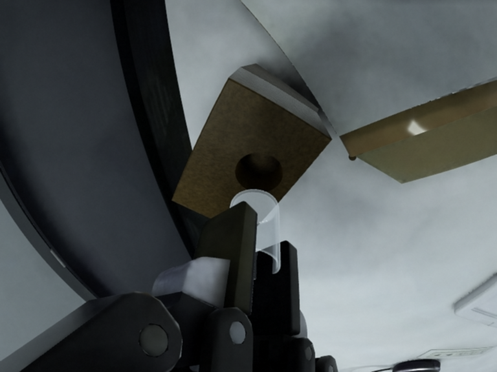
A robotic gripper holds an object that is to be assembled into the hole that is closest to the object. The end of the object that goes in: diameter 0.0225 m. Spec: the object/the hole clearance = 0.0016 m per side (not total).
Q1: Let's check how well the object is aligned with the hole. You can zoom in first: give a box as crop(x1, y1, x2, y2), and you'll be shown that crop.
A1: crop(170, 120, 300, 250)
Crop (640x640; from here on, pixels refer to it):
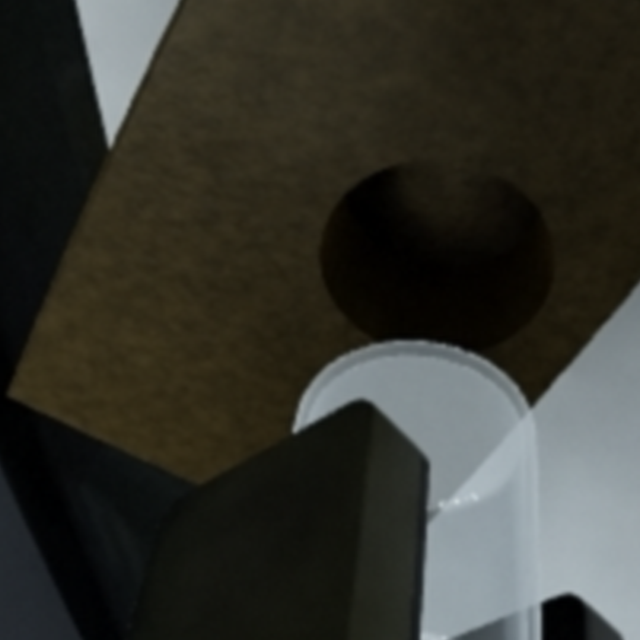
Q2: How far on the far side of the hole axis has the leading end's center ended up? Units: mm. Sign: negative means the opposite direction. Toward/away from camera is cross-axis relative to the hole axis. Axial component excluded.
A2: 2.1
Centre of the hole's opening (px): [436, 264]
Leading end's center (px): [416, 428]
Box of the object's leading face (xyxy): [298, 336, 535, 508]
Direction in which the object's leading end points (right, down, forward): [0.09, -0.61, 0.78]
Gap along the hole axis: 24.2 mm
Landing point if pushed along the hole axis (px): [431, 279]
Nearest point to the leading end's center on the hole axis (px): [423, 411]
